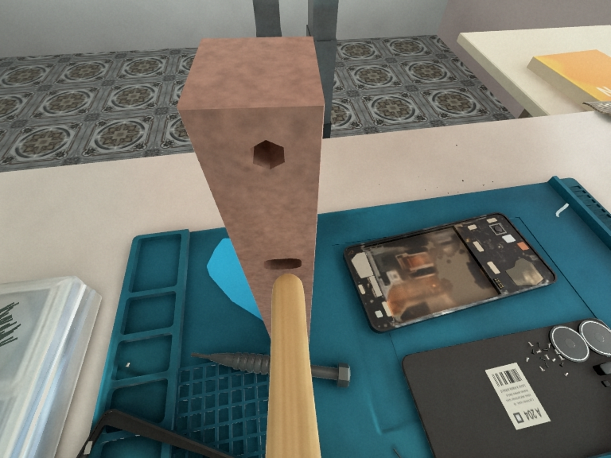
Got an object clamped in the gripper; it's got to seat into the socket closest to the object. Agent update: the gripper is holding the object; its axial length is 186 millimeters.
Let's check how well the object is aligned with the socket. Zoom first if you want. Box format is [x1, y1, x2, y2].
[210, 230, 370, 390]
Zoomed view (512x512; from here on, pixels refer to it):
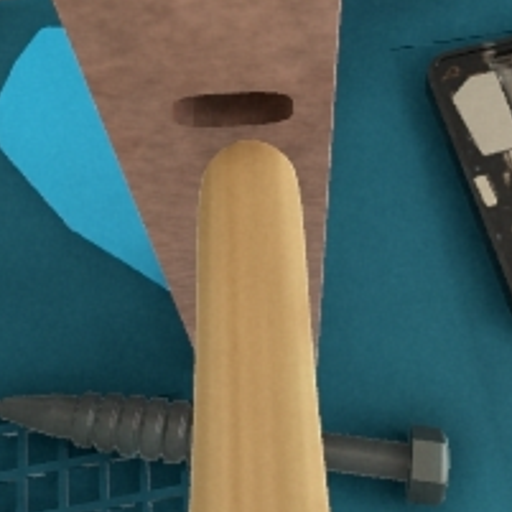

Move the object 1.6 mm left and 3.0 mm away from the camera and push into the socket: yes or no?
No. Swing the object's tail end 8° away from the camera, pivoting on its leading end. Then make that move, and slide it straight in.
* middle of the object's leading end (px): (248, 146)
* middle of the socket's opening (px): (232, 110)
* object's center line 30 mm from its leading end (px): (257, 462)
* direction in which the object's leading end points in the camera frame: [-0.07, -0.73, 0.68]
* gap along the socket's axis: 5.8 mm
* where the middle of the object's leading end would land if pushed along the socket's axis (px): (246, 96)
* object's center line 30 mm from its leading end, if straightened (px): (256, 473)
